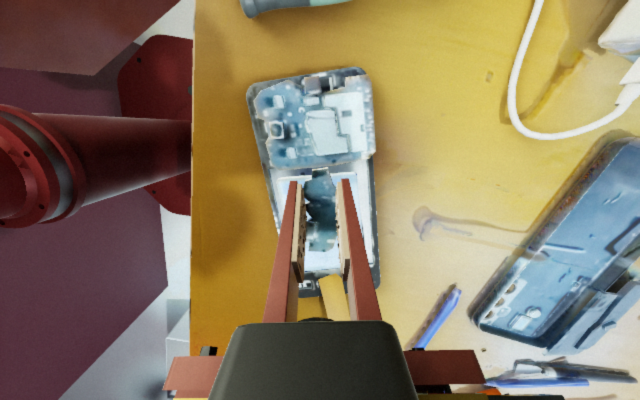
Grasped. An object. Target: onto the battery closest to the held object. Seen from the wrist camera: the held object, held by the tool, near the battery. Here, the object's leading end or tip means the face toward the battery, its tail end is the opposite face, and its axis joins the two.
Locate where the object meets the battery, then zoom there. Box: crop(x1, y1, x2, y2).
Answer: crop(100, 0, 450, 350)
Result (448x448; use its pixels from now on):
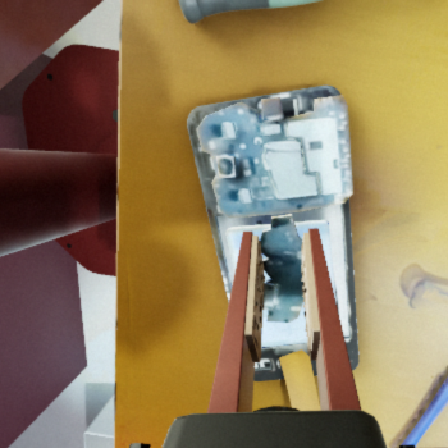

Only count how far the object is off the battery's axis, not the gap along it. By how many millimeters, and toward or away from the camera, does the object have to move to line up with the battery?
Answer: 22.8 mm away from the camera.

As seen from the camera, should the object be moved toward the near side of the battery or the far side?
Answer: far

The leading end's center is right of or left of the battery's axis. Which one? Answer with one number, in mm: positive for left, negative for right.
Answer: +0.4

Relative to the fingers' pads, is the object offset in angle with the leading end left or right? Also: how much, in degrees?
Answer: Unclear from this view: probably between 23 degrees left and 9 degrees right. A closer look or another angle would help.

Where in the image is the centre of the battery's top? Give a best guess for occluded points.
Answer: (286, 288)

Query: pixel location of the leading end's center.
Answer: (285, 271)

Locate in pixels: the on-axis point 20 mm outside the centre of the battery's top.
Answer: (286, 306)

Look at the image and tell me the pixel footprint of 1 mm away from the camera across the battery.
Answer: 1.6

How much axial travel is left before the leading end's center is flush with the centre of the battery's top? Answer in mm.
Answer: 29.4 mm

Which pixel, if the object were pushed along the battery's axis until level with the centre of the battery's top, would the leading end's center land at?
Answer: (285, 249)
